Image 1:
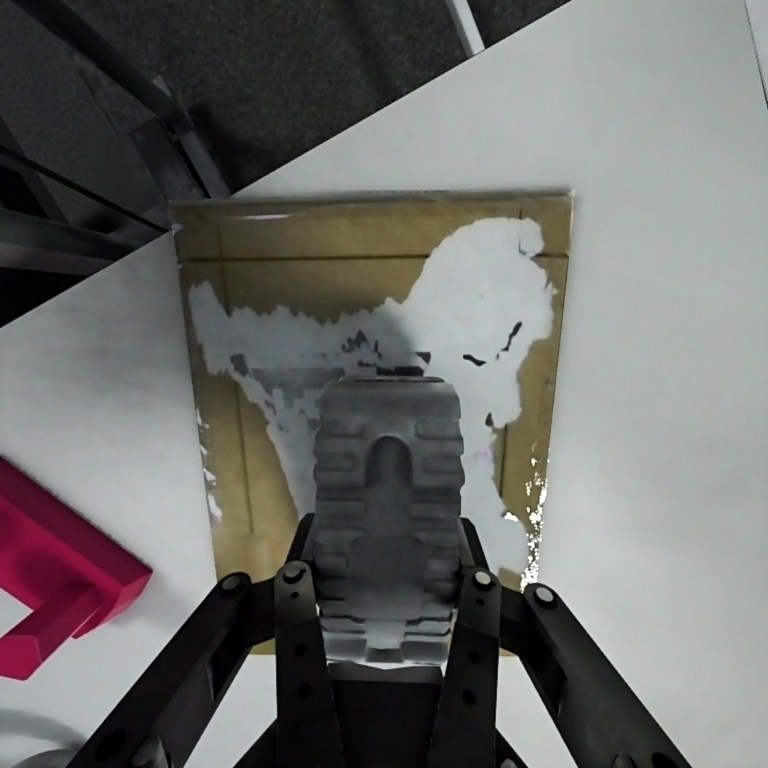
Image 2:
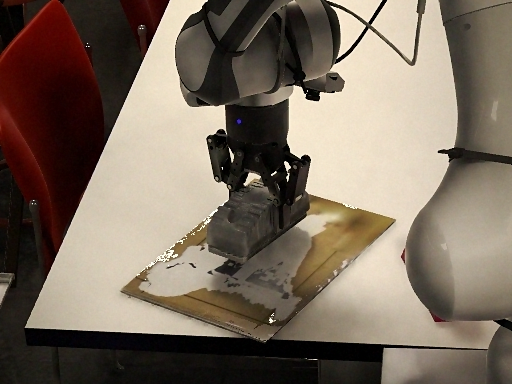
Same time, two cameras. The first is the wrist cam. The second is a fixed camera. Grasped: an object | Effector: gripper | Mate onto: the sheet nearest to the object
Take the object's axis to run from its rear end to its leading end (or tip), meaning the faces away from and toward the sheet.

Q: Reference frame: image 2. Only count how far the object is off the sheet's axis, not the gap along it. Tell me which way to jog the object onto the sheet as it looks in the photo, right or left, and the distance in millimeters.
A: Right, 1.4 millimeters
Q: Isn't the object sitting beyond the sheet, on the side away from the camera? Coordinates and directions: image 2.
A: Yes
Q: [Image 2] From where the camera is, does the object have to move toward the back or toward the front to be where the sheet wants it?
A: front
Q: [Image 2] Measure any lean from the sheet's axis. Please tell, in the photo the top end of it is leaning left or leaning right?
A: right
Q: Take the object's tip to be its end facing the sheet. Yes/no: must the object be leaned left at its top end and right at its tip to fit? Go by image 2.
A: yes
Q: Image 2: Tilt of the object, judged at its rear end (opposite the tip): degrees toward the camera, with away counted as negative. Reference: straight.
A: -3°
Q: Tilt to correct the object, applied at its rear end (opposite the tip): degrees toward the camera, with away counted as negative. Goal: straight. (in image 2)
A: 3°
